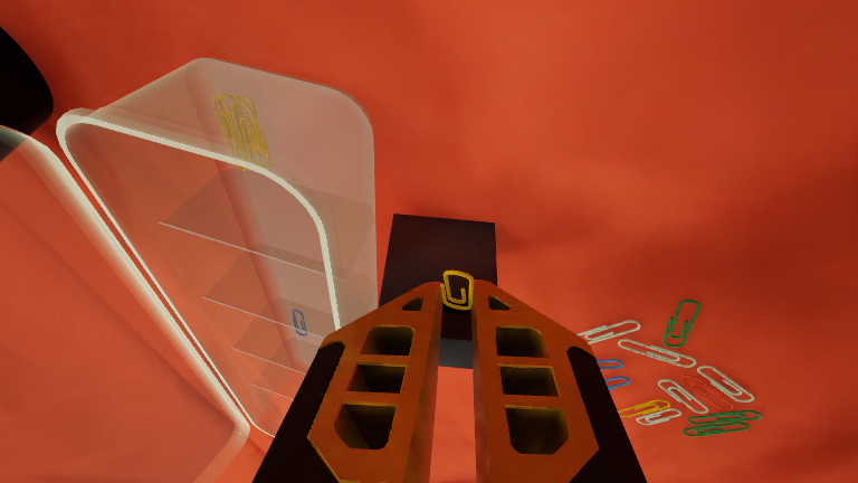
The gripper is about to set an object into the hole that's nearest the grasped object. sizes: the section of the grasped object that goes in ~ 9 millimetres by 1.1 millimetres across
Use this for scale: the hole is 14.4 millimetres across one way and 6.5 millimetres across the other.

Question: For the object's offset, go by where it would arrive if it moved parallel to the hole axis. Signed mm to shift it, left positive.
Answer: 2.5 mm
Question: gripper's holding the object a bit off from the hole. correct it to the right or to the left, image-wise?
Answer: to the left
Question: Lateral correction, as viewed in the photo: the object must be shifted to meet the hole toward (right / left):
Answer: Left
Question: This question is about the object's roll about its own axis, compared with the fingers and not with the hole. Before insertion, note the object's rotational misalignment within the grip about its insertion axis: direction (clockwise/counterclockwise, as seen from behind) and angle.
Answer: Clockwise, 10°
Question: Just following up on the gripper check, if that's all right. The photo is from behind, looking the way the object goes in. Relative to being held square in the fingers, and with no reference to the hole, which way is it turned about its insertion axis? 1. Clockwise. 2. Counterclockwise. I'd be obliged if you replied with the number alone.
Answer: 1
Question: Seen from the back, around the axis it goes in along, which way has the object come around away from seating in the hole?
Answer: Clockwise
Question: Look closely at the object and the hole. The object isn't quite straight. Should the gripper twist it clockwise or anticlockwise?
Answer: anticlockwise
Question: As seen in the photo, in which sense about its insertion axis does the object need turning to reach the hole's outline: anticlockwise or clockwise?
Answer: anticlockwise
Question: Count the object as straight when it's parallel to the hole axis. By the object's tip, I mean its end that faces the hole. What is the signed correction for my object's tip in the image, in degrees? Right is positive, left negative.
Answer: -5°
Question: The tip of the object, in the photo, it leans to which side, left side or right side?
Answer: right
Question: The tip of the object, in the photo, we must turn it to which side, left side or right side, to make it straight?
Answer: left
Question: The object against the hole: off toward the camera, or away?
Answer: toward the camera
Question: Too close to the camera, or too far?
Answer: Too close.
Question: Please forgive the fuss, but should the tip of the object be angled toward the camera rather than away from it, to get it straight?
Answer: Yes
